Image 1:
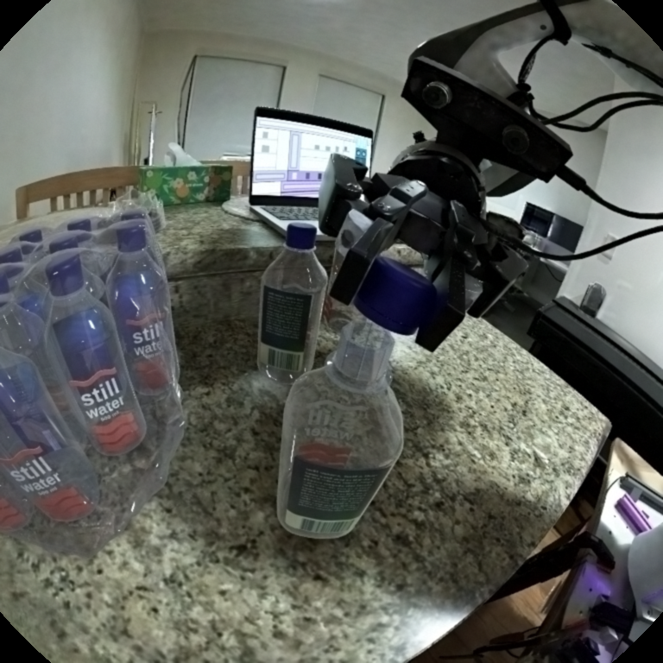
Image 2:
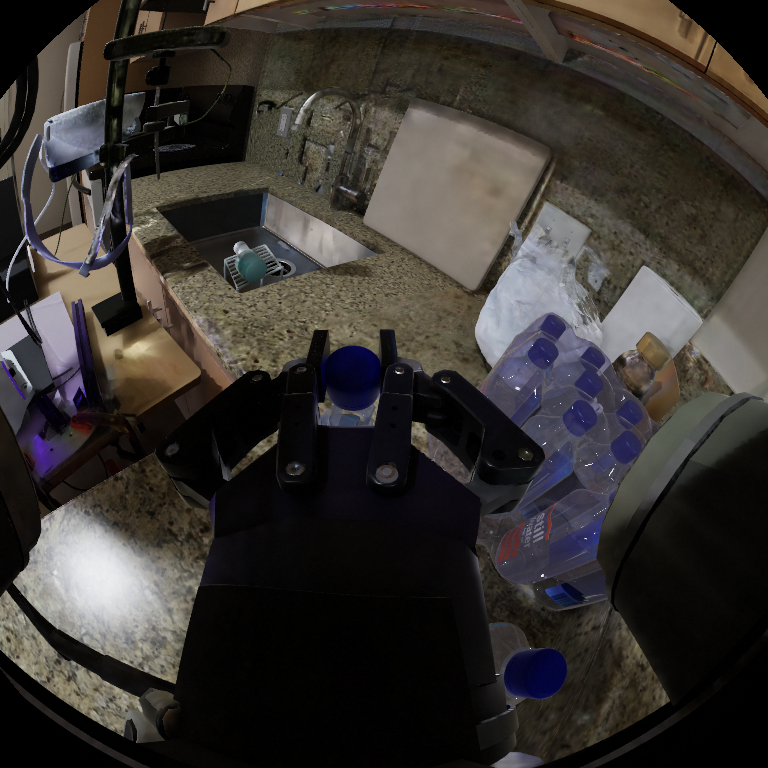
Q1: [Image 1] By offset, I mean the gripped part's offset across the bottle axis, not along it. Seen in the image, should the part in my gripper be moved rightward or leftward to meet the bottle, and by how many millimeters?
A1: Leftward, 3.9 mm
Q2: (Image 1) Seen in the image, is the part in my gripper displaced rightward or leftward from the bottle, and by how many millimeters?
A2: Rightward, 3.9 mm
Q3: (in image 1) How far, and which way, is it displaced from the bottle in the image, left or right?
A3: 3.9 mm right
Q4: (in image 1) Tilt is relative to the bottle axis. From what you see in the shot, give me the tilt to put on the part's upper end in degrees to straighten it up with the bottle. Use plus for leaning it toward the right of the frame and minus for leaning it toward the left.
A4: -12.7°
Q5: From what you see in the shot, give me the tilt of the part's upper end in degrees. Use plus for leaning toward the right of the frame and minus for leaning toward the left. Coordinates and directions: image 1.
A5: 12.7°
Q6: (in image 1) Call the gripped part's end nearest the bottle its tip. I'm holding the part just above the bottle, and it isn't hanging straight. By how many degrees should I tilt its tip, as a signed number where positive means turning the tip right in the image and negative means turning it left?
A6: 12.7°
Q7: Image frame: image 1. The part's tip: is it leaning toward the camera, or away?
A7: toward
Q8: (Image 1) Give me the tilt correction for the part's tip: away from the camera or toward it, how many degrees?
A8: Away from the camera, 8.3°
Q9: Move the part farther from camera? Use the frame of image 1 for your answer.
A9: Yes
